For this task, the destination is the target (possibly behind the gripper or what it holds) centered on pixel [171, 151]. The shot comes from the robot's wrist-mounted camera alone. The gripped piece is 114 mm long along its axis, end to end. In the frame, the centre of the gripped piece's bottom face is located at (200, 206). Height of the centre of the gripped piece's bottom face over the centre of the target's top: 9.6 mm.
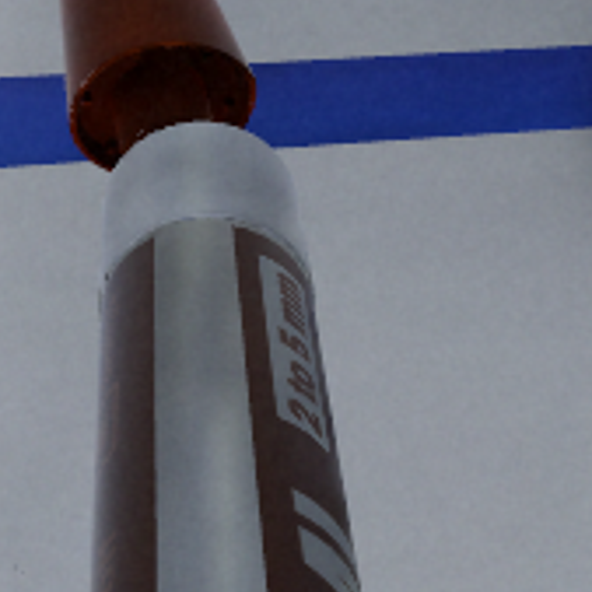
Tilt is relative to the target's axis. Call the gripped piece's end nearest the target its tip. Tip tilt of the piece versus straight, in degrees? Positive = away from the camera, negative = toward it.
+17.1°

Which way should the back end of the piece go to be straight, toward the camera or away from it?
Away from the camera, by 17.1°.

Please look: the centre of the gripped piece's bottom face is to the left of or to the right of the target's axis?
Right

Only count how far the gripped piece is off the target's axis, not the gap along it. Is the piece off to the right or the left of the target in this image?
The right

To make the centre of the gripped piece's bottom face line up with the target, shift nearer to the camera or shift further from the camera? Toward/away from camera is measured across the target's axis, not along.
Further

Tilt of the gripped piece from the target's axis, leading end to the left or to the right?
Right

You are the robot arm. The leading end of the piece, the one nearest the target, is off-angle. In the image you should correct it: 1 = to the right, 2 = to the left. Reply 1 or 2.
2
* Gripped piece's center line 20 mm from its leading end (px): (208, 332)
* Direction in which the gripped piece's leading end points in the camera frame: [-0.07, -0.47, 0.88]
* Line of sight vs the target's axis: 44.8°
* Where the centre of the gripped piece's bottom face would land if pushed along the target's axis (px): (182, 135)
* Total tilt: 18.0°
